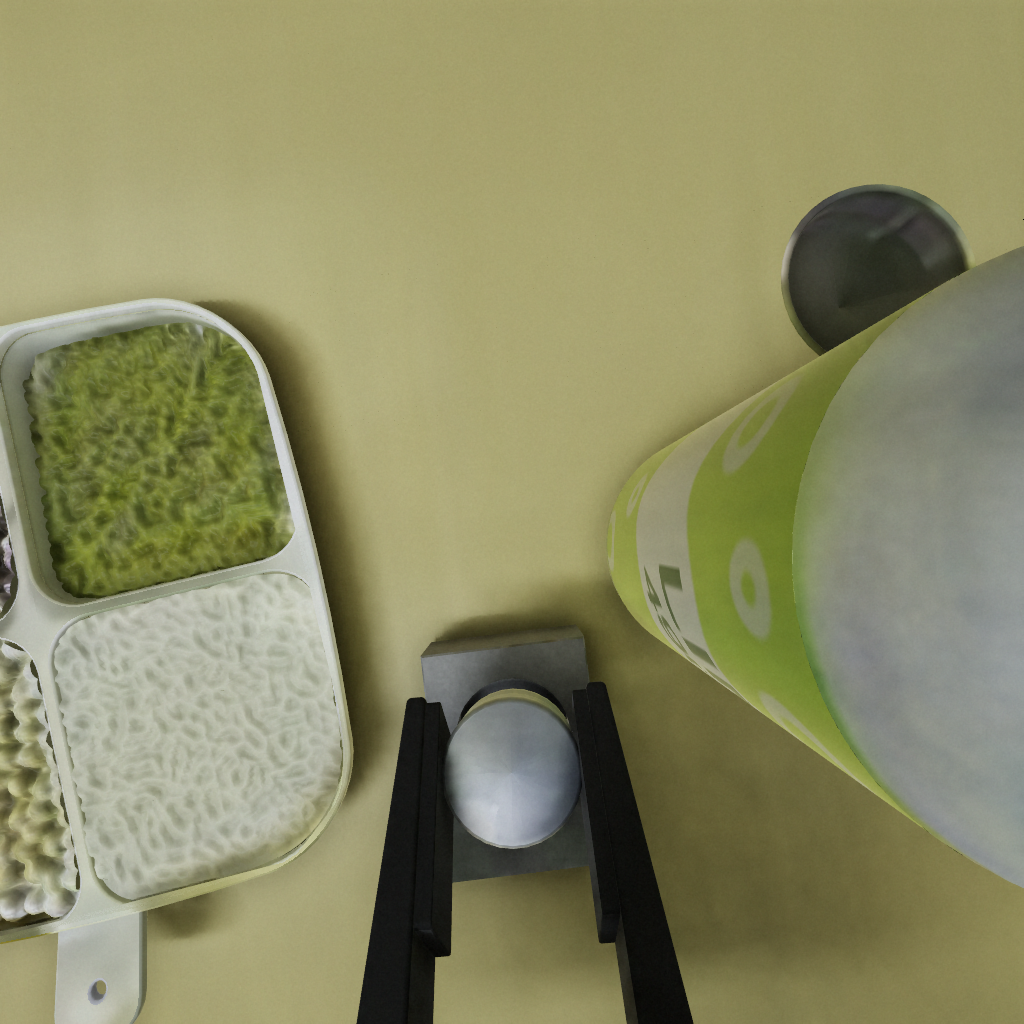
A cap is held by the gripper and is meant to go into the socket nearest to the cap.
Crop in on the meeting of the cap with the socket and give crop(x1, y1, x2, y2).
crop(350, 550, 630, 830)
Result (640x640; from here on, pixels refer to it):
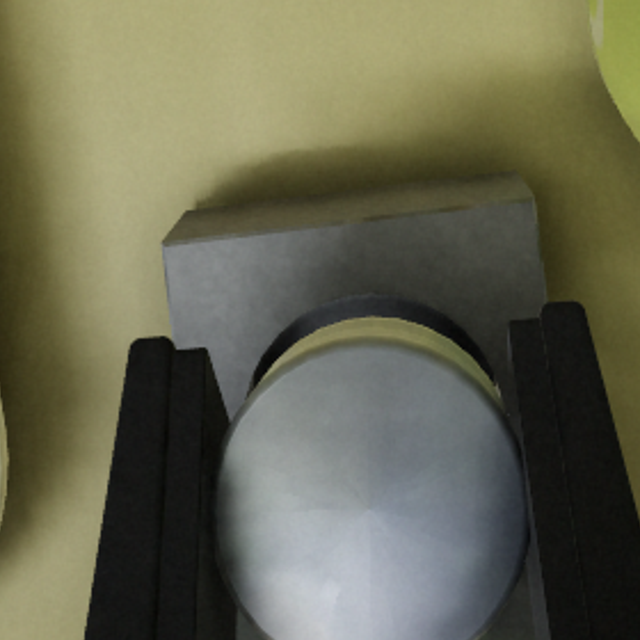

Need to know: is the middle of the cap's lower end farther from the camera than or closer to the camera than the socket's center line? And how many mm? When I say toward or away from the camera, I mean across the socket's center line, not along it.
4 mm closer

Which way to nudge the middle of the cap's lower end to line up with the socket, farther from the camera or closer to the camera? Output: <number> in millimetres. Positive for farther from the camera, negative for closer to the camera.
4

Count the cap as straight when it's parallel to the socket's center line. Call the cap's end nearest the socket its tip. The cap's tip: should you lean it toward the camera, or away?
toward
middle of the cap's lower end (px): x=376, y=459
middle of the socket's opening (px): x=373, y=426
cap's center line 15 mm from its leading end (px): x=371, y=491
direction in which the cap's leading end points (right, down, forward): [0.03, 0.19, 0.98]
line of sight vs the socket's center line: 18°
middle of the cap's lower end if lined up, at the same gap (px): x=373, y=499
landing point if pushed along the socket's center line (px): x=376, y=392
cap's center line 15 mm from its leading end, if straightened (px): x=376, y=517
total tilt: 9°
